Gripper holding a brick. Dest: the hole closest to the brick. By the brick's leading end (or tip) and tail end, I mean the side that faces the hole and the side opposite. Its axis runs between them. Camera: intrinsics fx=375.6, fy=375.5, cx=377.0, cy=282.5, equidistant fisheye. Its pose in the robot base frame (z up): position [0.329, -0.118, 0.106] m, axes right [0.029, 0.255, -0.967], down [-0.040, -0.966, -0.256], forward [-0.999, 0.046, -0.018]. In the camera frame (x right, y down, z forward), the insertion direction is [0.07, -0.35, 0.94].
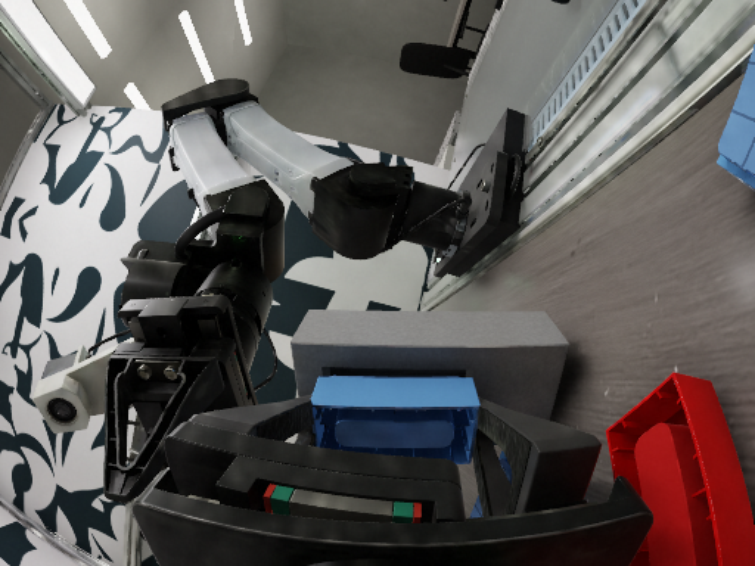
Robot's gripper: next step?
Move the brick 2.3 mm away from the viewer. Then slide it straight in.
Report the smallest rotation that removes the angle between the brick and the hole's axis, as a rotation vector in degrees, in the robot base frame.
[0, -1, -1]
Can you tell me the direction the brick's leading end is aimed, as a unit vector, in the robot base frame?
[-0.92, 0.38, 0.01]
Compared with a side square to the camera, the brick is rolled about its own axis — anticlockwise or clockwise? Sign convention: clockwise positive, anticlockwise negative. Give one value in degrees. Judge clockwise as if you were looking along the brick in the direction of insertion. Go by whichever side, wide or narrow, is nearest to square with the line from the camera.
-1
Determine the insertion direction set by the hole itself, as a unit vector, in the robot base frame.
[-0.92, 0.40, 0.00]
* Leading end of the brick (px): [395, 400]
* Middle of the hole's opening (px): [396, 399]
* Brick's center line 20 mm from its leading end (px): [394, 430]
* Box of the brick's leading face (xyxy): [327, 374, 464, 422]
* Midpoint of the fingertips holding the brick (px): [396, 411]
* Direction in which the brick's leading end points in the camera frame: [0.06, -0.33, 0.94]
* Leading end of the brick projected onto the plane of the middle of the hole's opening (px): [395, 395]
